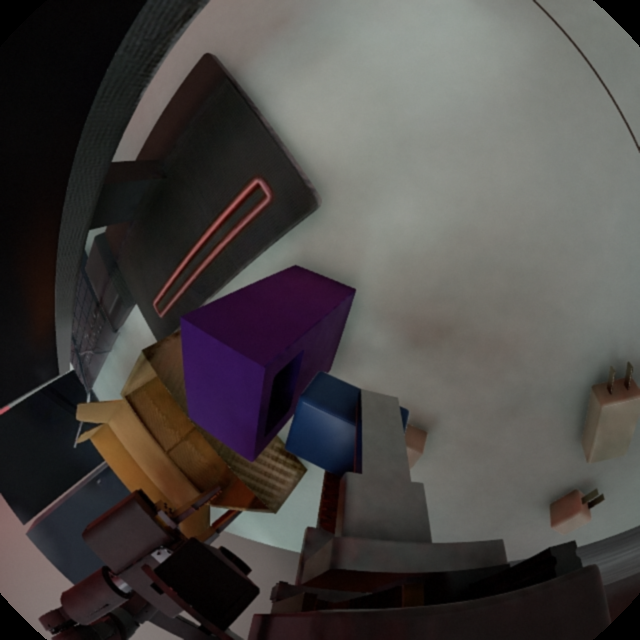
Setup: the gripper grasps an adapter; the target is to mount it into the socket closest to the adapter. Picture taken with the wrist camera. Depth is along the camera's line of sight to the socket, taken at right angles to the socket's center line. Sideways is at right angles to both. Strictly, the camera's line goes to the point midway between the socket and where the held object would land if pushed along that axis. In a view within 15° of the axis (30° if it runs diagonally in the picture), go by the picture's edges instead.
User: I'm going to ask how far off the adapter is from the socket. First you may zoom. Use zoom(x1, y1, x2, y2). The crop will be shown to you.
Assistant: zoom(220, 330, 390, 500)
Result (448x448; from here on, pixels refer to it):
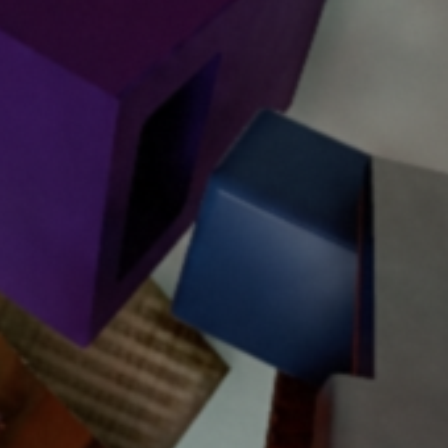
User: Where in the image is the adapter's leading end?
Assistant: (206, 210)
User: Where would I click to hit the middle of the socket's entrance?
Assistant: (166, 173)
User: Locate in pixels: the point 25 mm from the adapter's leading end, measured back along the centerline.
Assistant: (342, 276)
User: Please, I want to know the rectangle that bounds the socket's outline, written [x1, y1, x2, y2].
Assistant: [114, 46, 224, 287]
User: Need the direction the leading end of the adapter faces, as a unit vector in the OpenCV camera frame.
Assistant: [-0.89, -0.39, 0.23]
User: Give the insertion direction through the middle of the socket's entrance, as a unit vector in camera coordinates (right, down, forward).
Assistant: [-0.87, -0.40, 0.28]
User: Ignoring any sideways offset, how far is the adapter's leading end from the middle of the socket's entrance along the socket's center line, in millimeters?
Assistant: 7.0 mm
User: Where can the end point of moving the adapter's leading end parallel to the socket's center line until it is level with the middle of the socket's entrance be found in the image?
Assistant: (171, 191)
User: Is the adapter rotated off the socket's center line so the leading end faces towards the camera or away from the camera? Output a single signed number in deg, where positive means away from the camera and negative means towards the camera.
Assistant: -2.6
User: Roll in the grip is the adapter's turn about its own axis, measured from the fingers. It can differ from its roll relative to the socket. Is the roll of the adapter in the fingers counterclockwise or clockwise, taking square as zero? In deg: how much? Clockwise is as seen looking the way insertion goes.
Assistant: Clockwise, 1.8°
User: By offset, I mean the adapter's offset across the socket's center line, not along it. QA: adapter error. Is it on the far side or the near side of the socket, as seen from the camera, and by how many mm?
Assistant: Far side, 7.9 mm
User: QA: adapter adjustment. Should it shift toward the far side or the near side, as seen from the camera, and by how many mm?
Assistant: Near side, 7.9 mm
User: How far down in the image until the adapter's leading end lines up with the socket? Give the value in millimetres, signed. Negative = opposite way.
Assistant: -2.1
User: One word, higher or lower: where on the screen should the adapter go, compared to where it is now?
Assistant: higher
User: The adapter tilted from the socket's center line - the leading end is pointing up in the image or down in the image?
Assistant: Down
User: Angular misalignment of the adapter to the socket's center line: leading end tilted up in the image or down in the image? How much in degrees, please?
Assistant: Down, 2.0°
